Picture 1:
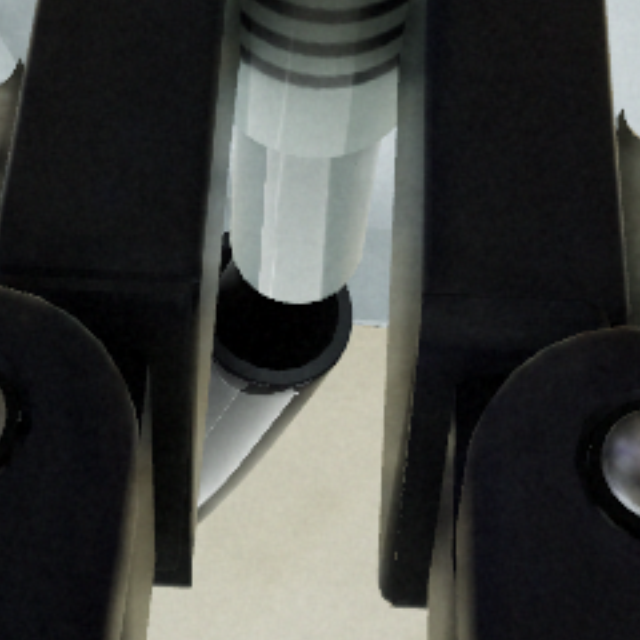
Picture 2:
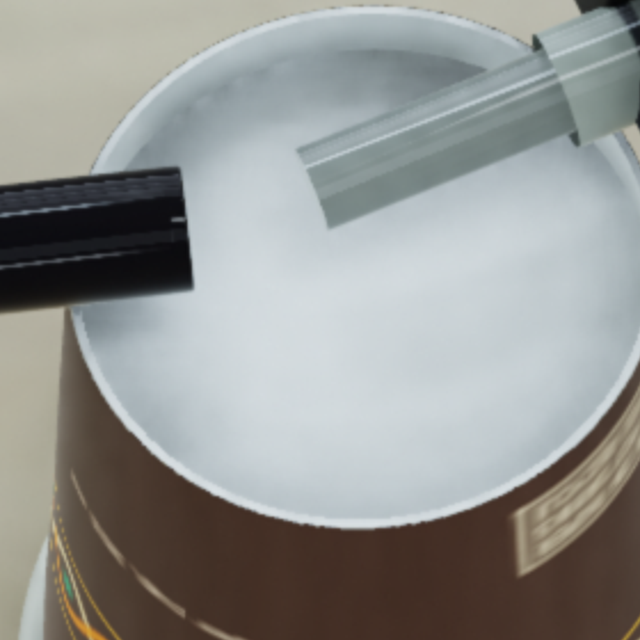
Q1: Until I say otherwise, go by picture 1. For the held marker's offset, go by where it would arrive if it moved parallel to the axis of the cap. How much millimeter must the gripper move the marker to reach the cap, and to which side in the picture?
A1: 2 mm to the right
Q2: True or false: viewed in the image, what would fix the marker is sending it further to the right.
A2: True
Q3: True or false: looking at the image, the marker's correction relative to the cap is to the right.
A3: True
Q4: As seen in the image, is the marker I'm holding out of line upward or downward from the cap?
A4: downward
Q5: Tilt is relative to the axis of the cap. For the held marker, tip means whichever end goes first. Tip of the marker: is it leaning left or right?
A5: Right.
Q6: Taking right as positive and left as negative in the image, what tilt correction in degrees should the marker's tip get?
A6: -15°
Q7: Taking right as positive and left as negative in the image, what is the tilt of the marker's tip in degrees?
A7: 15°
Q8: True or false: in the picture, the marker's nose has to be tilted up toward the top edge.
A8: False
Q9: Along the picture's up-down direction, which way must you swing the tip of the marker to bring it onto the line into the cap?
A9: Downward
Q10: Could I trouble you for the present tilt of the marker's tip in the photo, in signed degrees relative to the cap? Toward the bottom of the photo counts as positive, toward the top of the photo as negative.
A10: -4°
